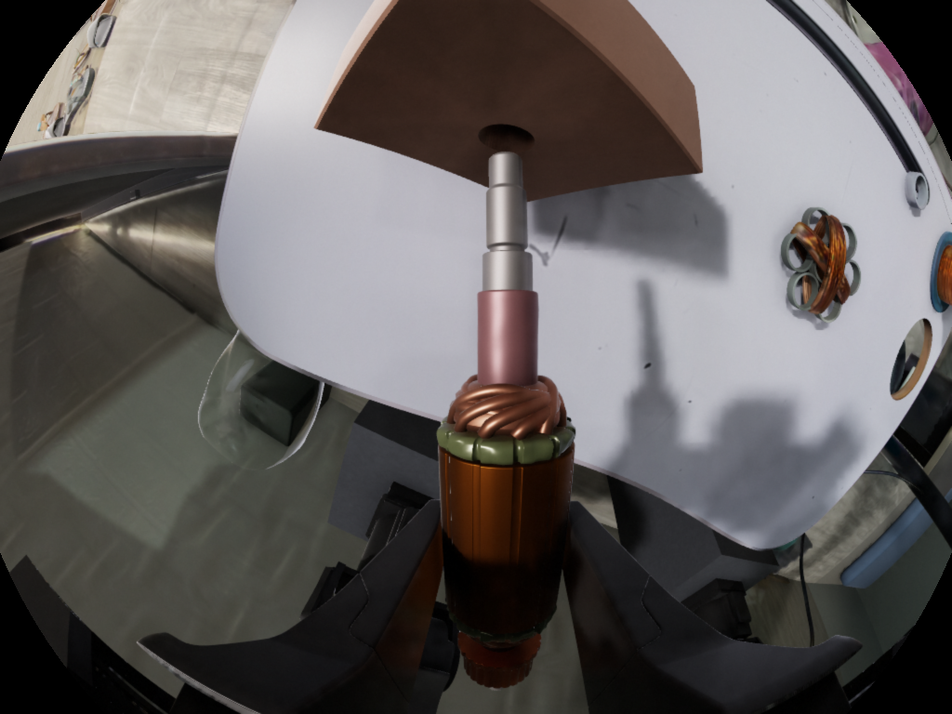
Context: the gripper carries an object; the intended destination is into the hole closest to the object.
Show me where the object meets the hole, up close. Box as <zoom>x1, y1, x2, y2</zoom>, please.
<zoom>320, 70, 580, 330</zoom>
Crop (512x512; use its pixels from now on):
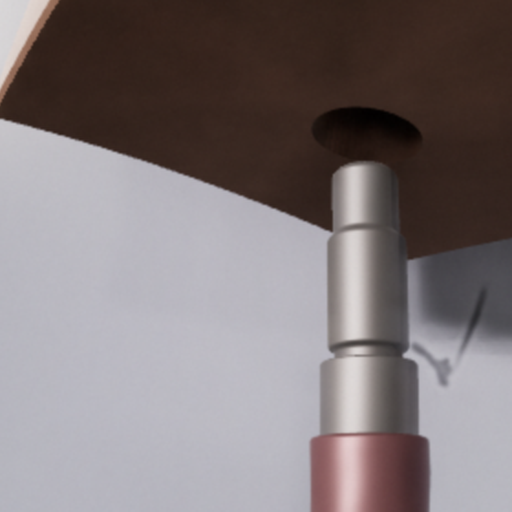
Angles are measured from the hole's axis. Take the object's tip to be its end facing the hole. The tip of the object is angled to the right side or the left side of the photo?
It is angled to the left side.
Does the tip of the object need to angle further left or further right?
Further right
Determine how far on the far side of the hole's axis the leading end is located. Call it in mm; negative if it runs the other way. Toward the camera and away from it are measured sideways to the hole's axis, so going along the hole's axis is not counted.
-4.7
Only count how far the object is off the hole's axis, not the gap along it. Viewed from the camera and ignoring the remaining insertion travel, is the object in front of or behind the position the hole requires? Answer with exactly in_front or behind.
in_front
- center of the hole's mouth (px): (367, 136)
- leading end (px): (364, 172)
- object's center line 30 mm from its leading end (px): (369, 410)
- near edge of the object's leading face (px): (366, 157)
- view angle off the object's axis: 63 degrees
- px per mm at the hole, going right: 7.7
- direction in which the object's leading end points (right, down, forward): [0.00, -1.00, -0.10]
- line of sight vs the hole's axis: 59 degrees
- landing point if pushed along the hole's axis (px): (372, 119)
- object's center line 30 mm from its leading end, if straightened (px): (329, 407)
